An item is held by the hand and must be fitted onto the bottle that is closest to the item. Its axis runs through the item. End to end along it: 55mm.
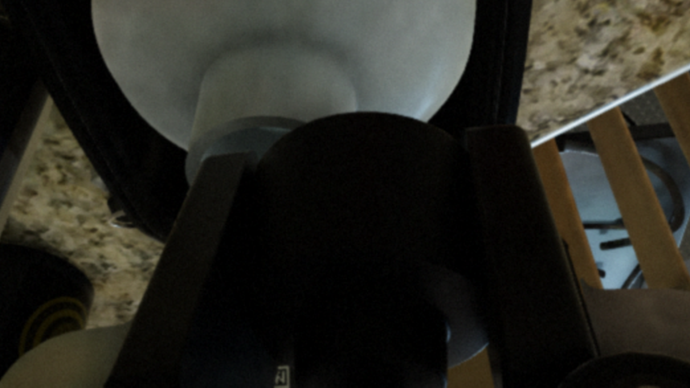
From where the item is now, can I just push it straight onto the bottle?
No. Move the item 12.4 mm left and 7.1 mm away from the camera. Then guide it straight on.
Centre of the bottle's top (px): [271, 177]
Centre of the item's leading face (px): [364, 189]
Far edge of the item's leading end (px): [357, 253]
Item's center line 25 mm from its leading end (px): [369, 380]
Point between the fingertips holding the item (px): [370, 207]
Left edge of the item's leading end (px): [253, 184]
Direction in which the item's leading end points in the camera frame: [0.03, -0.73, 0.69]
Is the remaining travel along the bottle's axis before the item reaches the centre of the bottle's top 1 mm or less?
No
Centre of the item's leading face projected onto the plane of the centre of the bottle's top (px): [363, 146]
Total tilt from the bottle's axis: 1°
